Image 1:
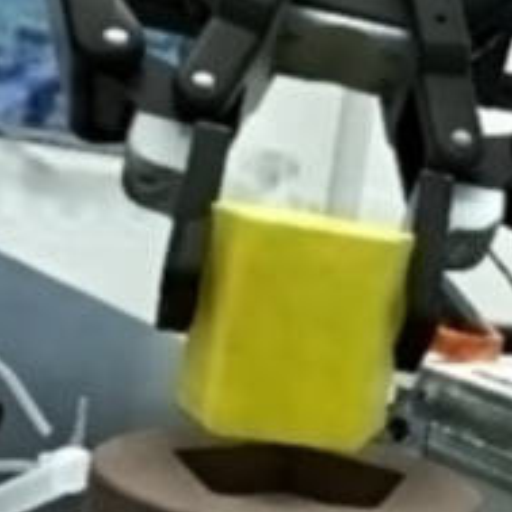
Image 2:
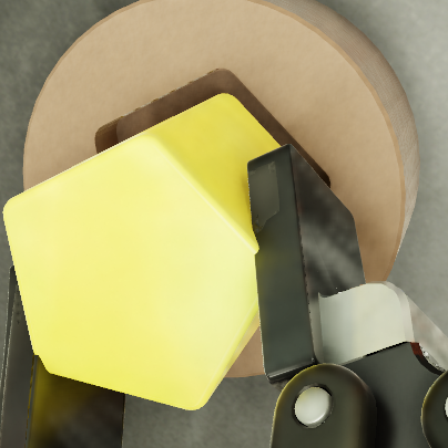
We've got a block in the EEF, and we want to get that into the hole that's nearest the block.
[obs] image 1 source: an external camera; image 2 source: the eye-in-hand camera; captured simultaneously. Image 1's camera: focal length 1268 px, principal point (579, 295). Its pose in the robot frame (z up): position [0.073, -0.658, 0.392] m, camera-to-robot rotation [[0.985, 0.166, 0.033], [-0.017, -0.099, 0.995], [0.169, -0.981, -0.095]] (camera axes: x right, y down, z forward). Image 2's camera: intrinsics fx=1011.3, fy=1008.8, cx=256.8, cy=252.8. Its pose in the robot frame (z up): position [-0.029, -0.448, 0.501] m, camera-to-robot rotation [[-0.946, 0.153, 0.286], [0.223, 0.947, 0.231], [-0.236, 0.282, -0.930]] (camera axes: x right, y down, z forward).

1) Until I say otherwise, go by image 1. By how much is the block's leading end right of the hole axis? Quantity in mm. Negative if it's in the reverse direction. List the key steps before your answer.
Leading end at (282, 422), hole at (293, 472)
Gap along the axis ≈ 9.1 mm
Pushed straight in, it lands at (275, 467)
Its miss has a component of 17.8 px left
Scale that way ≈ 5.29 px/mm
Offset = 17.8 / 5.29 = 3.4 mm
So: -3.4

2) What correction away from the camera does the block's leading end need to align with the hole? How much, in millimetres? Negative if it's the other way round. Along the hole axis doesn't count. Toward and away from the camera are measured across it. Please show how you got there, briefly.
Image 1: leading end at (282, 422), hole at (293, 472)
Image 2: leading end at (211, 210), hole at (205, 195)
Let g be the gap along the axis, d the offset away from image 1's camera, and s the offset to the right in image 1
s ≈ -3.4 mm
In image 1 it looks 9.3 mm out along the axis: 0.97 g + 0.26 d = 9.3
In image 2 it looks 2.8 mm across the axis (down is positive): 0.96 d - 0.29 s = 2.8
Solving: g = 9.1 mm, d = 1.9 mm
So: -1.9
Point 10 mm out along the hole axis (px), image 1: (300, 422)
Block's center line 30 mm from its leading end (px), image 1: (308, 269)
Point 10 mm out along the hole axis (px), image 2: (188, 208)
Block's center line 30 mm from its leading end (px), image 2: (152, 261)
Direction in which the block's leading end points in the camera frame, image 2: [0.25, -0.29, 0.92]
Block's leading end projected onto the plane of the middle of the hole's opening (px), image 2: (225, 198)
